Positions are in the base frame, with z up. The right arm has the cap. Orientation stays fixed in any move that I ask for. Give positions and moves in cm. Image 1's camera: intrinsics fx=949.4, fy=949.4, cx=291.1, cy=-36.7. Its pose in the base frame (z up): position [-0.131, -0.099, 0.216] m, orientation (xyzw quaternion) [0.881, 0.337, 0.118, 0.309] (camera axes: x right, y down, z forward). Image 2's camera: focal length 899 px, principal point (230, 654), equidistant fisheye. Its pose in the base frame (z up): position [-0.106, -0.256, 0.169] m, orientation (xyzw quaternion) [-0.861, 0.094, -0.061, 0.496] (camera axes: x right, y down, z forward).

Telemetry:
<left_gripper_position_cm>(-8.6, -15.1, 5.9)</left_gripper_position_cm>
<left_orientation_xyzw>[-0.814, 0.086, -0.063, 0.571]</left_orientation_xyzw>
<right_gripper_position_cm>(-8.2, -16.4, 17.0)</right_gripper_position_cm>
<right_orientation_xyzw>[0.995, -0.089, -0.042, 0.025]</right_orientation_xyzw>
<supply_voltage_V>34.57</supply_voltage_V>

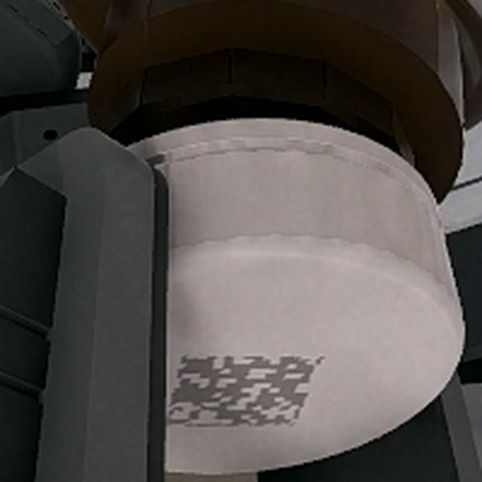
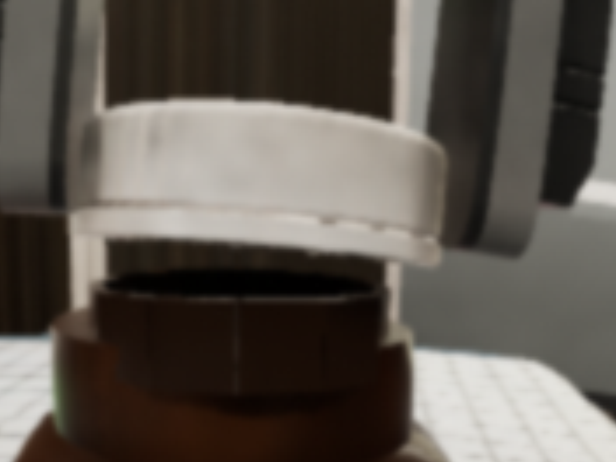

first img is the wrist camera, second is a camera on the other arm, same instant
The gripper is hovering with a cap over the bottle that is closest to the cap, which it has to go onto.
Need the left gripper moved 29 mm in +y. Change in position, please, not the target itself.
(0.0, 2.9, 0.0)

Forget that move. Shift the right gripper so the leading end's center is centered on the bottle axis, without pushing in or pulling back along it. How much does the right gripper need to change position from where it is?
(-0.1, 0.2, 0.0)
